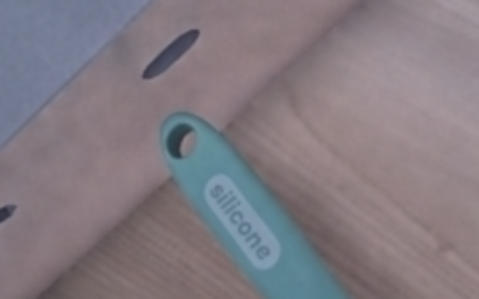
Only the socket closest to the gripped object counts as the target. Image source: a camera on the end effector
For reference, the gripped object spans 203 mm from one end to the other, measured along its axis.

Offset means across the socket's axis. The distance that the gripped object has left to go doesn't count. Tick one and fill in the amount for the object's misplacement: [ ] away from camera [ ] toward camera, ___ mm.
Away from camera, 4.8 mm
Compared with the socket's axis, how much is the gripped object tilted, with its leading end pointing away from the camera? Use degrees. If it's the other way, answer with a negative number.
15
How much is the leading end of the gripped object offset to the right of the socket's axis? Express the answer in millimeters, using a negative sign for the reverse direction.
-8.7
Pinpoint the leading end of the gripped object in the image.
[169, 119]
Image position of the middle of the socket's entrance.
[171, 54]
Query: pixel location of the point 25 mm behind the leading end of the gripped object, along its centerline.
[231, 199]
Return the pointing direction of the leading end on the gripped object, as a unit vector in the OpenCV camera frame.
[-0.57, -0.70, 0.43]
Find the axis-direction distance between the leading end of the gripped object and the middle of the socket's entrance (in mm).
9.5
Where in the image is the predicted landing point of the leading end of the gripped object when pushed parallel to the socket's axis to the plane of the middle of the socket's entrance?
[143, 86]
